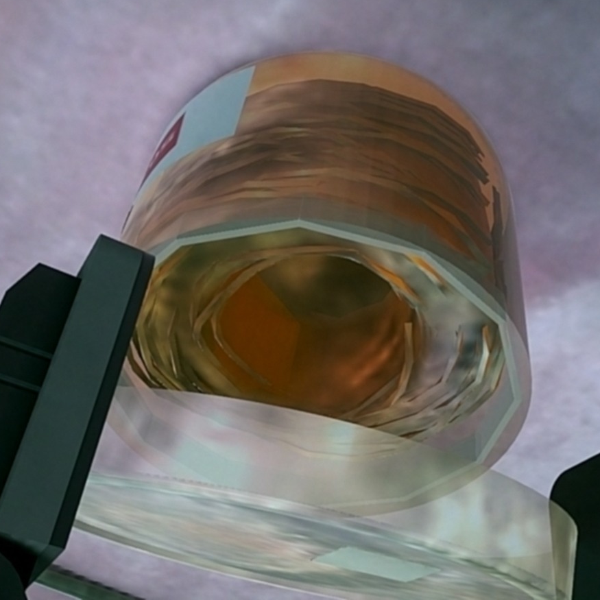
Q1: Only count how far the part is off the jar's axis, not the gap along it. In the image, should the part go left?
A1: Yes
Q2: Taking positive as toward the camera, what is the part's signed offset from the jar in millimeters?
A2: +7 mm
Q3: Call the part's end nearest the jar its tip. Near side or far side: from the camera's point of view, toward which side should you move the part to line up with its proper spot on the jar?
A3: Far side
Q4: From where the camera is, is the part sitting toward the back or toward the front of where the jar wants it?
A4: front
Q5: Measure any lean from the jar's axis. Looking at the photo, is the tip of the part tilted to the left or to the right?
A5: To the right.
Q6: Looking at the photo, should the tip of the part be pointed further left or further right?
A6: It should be pointed further left.
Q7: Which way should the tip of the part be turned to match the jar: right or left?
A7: Left
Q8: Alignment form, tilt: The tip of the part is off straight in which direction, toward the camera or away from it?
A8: The tip is off straight by 23° toward the camera.
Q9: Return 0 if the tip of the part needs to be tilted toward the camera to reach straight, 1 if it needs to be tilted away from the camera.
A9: 1
